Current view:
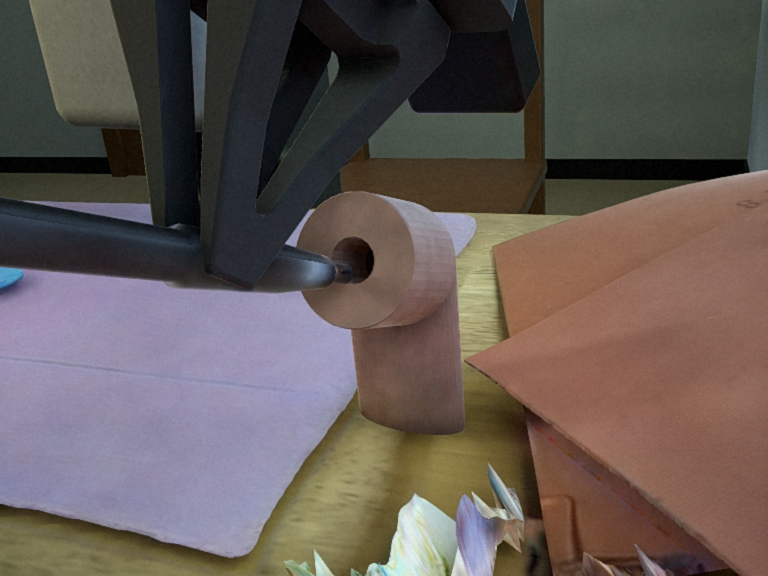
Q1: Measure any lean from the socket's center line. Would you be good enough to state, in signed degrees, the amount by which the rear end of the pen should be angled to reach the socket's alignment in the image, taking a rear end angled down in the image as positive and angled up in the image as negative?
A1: +3°
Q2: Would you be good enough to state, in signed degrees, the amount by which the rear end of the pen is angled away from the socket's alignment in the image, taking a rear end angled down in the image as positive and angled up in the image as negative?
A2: -3°
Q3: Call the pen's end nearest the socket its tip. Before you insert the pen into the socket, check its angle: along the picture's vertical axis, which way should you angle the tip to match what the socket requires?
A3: Up
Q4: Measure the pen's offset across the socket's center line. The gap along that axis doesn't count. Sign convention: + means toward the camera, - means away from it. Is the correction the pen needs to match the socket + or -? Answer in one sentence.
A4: The correction is +.
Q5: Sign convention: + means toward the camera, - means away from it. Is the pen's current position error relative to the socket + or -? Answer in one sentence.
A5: The error is -.
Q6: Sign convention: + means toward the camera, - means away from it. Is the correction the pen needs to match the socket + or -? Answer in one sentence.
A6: The correction is +.
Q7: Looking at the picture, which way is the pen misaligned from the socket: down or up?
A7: Down
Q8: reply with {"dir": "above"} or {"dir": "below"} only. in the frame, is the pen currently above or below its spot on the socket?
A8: {"dir": "below"}
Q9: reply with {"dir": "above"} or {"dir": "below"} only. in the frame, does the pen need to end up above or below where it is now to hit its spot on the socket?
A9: {"dir": "above"}
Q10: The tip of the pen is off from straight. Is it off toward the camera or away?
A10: toward
